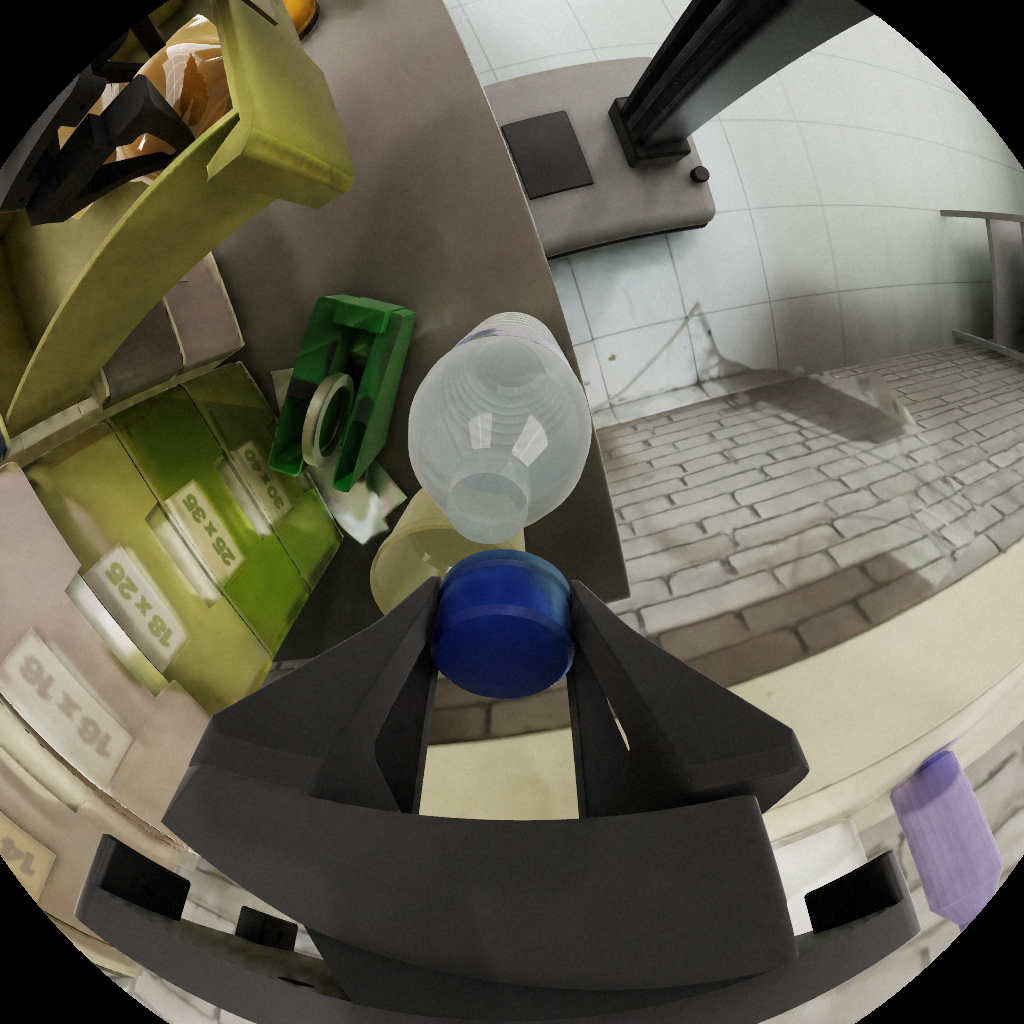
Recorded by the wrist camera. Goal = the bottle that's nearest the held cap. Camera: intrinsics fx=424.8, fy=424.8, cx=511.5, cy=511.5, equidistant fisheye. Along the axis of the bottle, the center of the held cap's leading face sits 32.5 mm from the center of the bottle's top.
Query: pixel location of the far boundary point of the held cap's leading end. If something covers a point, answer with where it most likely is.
[499, 647]
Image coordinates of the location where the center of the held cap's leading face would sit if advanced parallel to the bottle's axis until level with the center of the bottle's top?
[508, 535]
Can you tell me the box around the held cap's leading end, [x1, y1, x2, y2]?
[439, 549, 571, 647]
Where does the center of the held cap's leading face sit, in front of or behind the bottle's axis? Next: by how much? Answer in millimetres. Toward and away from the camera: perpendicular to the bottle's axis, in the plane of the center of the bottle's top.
Behind, 9 mm
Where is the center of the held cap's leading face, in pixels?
[504, 603]
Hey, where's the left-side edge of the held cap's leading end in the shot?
[438, 596]
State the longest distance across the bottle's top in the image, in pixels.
83 px
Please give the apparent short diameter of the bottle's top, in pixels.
71 px
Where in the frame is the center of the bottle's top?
[487, 510]
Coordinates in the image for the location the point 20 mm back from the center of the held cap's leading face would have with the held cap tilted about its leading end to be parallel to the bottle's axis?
[501, 661]
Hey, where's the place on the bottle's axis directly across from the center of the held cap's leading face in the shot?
[477, 574]
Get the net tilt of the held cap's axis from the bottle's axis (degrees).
0 degrees
